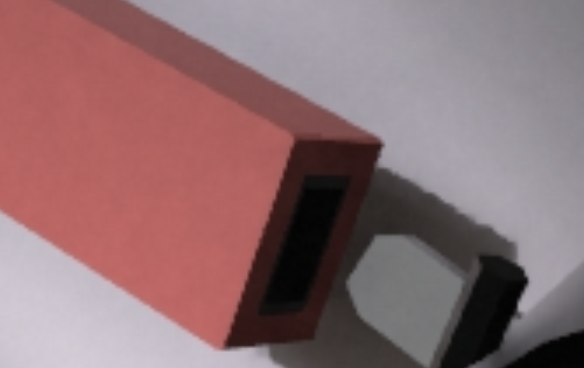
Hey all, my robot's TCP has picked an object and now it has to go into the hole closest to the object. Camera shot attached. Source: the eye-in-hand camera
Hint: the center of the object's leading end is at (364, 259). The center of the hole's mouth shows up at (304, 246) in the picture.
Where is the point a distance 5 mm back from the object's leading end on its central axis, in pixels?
(407, 291)
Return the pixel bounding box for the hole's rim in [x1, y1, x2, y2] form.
[264, 187, 344, 304]
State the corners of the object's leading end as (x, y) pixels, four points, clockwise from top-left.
(376, 225), (389, 226), (354, 292), (340, 292)
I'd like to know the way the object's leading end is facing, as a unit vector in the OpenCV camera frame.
[-0.75, -0.59, 0.31]
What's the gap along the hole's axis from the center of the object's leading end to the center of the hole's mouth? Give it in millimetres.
5.9 mm
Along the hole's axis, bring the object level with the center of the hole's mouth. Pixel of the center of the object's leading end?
(313, 229)
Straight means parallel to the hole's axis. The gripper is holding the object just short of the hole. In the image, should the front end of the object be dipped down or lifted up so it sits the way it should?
down
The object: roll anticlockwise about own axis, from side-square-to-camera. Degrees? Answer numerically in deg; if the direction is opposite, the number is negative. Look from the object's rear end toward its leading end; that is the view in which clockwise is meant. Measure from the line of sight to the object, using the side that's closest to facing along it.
18
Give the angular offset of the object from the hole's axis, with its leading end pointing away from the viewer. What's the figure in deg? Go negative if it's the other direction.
-4
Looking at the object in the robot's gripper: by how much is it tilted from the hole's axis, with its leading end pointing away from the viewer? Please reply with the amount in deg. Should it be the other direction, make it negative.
-4
